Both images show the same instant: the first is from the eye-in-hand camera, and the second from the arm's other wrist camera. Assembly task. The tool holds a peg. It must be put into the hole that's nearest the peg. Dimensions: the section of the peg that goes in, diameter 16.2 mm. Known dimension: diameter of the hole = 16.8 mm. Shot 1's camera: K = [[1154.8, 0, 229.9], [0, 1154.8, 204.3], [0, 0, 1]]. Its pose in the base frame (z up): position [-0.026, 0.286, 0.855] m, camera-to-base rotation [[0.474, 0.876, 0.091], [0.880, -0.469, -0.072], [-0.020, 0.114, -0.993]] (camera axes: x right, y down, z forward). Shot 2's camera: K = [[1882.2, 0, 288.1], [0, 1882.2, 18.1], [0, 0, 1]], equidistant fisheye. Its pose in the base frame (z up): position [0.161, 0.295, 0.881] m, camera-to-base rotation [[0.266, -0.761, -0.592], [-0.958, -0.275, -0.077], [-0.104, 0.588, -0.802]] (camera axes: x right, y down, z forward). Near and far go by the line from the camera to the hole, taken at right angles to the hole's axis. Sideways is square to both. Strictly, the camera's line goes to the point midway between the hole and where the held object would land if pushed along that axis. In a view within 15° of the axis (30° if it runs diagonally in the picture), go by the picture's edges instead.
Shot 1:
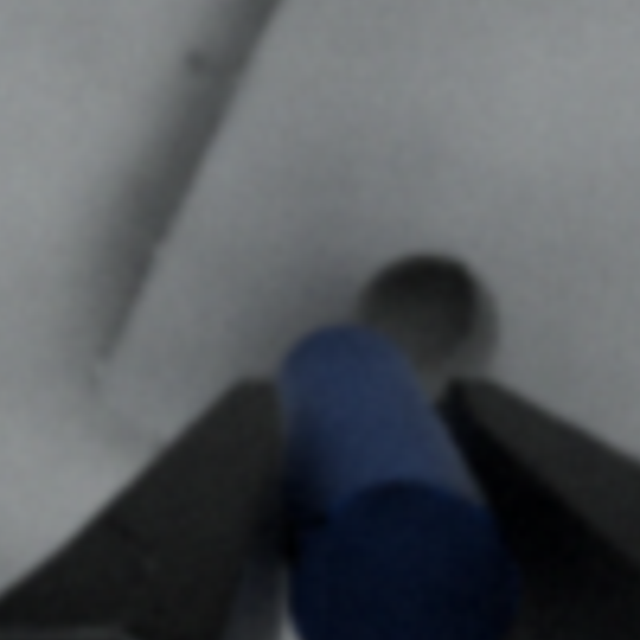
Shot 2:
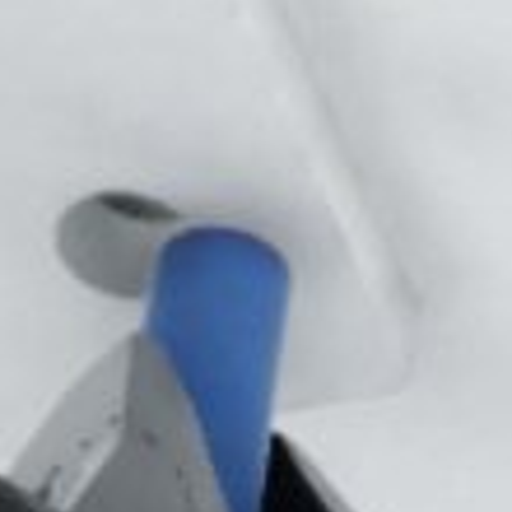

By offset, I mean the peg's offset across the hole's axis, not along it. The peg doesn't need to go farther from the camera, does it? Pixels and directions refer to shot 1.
No, it doesn't.

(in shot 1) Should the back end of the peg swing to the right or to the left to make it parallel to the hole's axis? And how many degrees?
0.8 degrees left

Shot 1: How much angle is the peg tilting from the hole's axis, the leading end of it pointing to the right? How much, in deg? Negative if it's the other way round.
-0.8

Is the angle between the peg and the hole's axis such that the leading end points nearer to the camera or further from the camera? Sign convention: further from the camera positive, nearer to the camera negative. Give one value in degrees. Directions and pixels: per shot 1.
-0.6

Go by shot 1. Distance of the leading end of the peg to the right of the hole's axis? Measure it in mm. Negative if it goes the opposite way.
-11.2

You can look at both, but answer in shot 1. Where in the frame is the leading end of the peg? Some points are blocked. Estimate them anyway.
(344, 392)

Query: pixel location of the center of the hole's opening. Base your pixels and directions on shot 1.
(425, 329)

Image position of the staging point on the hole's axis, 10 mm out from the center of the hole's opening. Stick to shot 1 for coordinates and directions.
(439, 350)

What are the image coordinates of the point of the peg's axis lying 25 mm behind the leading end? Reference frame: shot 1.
(370, 469)

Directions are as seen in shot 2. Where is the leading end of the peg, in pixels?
(223, 275)

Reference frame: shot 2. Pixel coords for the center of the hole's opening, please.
(127, 247)

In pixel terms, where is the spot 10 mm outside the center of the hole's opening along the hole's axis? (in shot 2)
(111, 308)

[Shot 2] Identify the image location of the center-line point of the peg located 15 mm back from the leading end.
(204, 369)

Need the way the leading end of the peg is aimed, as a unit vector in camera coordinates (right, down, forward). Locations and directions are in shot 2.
[0.11, -0.58, 0.81]

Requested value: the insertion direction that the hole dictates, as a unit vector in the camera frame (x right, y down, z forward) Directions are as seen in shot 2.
[0.10, -0.59, 0.80]

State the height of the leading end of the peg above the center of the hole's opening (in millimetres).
1.9

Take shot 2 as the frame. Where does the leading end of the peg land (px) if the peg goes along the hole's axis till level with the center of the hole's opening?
(225, 264)

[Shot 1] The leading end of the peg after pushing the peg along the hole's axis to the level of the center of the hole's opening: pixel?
(343, 387)
